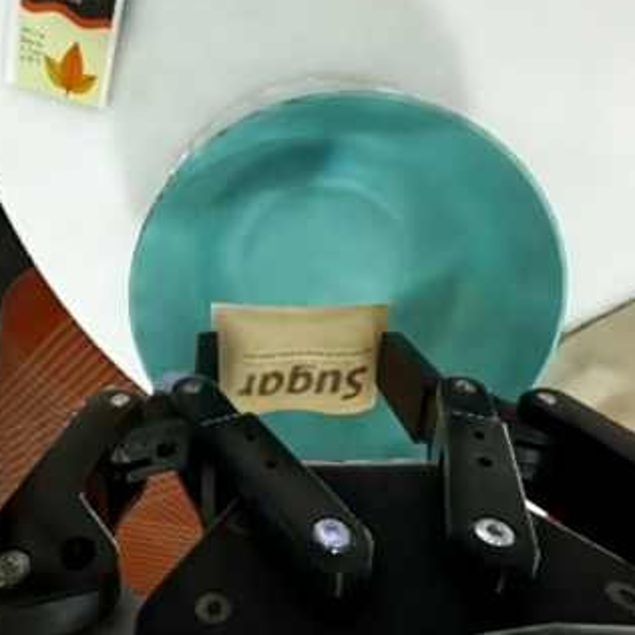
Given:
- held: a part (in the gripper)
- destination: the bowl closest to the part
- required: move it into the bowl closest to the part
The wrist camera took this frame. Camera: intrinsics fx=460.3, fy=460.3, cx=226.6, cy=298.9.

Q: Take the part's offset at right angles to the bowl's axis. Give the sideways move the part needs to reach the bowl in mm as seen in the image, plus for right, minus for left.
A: +17.7 mm
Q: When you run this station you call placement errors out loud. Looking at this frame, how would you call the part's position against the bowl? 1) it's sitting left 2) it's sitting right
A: 1
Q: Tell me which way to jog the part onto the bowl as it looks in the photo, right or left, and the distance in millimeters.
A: Right, 17.7 millimeters
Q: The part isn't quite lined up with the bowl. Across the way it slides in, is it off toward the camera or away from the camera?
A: away
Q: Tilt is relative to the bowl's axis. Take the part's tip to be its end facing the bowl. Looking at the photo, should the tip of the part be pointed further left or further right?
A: It should be pointed further right.
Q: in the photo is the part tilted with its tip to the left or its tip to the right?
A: left
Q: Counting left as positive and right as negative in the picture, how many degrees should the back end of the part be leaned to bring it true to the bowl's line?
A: 8°
